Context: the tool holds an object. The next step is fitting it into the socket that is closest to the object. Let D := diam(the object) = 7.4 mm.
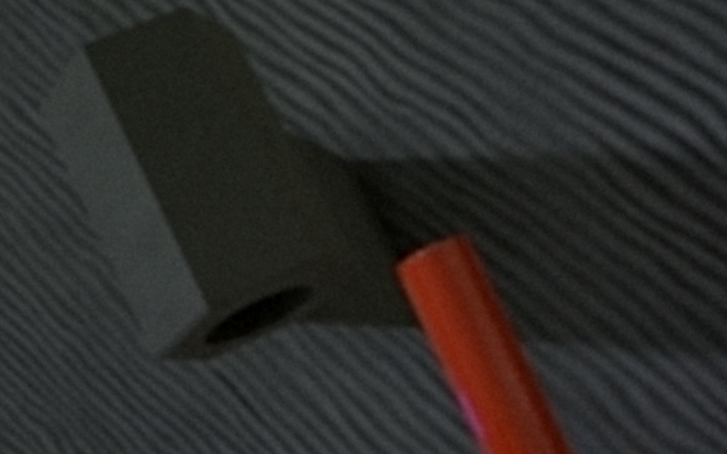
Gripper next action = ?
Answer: Tilt the object's back end 2.2° to the right and 4.3° nearer to the camera, pivoting on its leading end. Shift the object 18.2 mm to the left and 12.6 mm further from the camera. Then push it straight in.
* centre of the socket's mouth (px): [259, 315]
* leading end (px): [431, 252]
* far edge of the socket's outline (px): [269, 326]
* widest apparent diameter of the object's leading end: 77 px
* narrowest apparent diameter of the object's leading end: 11 px
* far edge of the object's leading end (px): [432, 258]
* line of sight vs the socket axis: 76.5°
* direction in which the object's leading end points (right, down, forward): [-0.42, -0.89, 0.16]
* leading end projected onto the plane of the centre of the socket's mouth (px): [407, 205]
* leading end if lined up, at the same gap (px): [281, 359]
